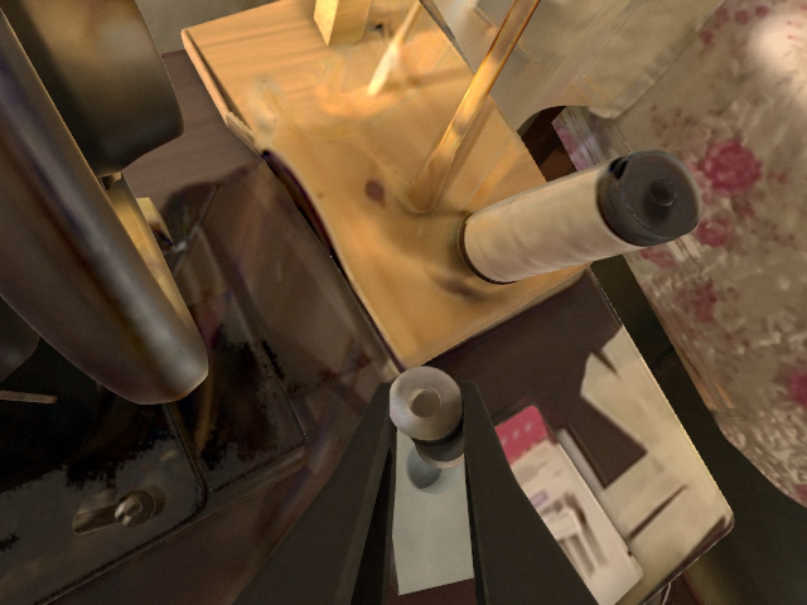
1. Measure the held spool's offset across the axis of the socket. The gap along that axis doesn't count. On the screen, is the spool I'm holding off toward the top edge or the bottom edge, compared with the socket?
top
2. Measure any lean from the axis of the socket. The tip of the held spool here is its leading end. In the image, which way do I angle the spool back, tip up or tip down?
Tip up
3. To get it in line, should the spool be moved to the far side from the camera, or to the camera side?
To the far side from the camera, 7 mm.
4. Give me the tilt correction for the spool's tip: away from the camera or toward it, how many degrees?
Toward the camera, 23°
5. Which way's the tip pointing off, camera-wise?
Away from the camera.
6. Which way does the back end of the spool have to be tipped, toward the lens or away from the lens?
Away from the lens
